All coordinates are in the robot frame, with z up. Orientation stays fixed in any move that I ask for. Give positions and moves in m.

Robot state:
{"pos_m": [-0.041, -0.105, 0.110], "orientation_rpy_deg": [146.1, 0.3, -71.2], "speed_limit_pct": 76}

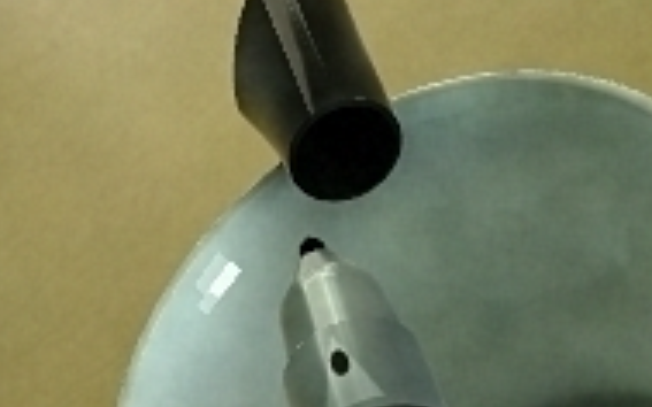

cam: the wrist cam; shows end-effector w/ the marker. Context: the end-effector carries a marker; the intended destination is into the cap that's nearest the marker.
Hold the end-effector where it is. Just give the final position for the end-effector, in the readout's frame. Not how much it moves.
[-0.041, -0.105, 0.110]
